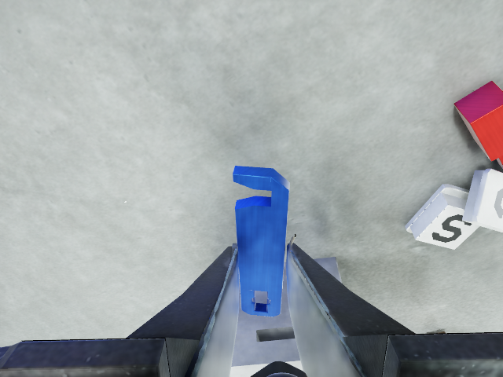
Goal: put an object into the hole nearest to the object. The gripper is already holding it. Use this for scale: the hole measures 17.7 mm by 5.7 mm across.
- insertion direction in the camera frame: [0.14, 0.74, 0.66]
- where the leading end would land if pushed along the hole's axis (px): (266, 334)
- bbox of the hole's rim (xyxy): [256, 326, 296, 342]
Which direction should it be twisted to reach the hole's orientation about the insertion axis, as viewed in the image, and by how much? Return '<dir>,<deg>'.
counterclockwise,9
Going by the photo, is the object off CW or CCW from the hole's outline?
It's off 9° CW.
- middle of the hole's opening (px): (276, 334)
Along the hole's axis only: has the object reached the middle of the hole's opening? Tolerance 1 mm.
no
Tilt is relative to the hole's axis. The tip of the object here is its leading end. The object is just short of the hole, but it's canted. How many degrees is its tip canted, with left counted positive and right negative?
+7°
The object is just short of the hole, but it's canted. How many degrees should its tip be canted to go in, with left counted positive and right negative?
-7°
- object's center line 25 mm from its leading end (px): (261, 277)
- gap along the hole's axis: 19.4 mm
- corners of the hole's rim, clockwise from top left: (256, 329), (295, 326), (296, 338), (256, 342)
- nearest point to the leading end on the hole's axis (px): (271, 310)
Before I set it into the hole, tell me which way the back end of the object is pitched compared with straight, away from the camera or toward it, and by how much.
Toward the camera by 3°
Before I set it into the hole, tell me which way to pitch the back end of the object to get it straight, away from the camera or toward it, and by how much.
Away from the camera by 3°
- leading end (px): (261, 311)
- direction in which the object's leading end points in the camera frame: [0.02, 0.72, 0.69]
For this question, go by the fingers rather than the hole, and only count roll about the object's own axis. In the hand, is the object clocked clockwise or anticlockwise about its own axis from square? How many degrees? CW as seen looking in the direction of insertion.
8° clockwise
